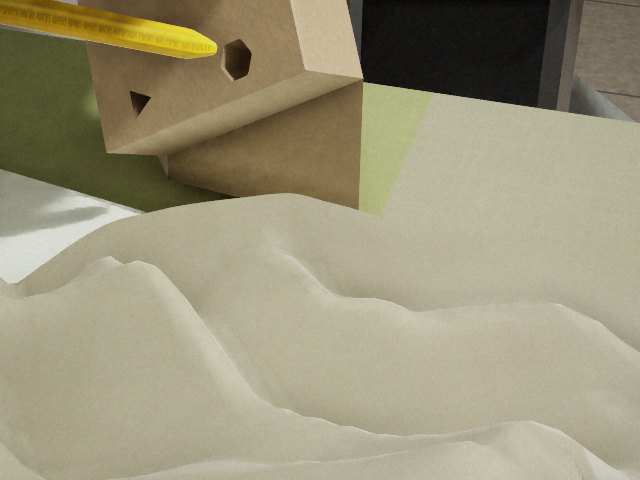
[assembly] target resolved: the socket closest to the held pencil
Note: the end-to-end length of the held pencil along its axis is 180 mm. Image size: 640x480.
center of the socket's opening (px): [235, 60]
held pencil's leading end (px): [214, 49]
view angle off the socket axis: 40 deg
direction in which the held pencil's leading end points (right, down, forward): [0.76, 0.06, 0.65]
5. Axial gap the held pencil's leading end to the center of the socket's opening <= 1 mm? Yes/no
no
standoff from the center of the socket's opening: 7 mm
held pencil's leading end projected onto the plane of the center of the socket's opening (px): [231, 51]
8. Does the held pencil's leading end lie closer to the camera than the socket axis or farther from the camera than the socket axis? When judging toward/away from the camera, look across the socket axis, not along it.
farther
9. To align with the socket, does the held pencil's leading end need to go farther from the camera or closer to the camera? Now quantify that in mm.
2 mm closer
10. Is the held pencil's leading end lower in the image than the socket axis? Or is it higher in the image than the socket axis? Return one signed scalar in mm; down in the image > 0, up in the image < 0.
-2
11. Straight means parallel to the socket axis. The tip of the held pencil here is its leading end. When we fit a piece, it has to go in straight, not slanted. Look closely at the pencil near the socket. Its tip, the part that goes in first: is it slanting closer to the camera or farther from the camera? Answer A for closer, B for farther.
A
